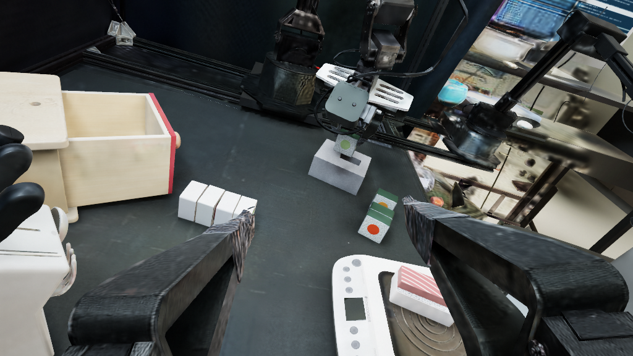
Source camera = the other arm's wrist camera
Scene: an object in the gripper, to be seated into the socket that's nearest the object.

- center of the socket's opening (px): (350, 159)
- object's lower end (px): (343, 151)
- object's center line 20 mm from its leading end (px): (346, 142)
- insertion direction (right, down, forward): [-0.29, 0.79, 0.54]
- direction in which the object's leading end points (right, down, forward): [-0.28, 0.80, 0.54]
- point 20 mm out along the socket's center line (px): (354, 149)
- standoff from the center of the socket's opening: 0.001 m
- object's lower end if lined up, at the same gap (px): (350, 158)
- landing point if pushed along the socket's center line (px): (343, 152)

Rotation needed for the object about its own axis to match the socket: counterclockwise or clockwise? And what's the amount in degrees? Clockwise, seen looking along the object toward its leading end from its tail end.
1° counterclockwise

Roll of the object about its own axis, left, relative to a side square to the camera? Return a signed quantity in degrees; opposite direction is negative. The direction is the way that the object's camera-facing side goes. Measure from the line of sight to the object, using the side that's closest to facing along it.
5

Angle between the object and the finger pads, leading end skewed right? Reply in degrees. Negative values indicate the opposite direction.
0

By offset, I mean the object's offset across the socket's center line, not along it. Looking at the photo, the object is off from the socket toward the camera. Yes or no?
No

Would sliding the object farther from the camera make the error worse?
Yes
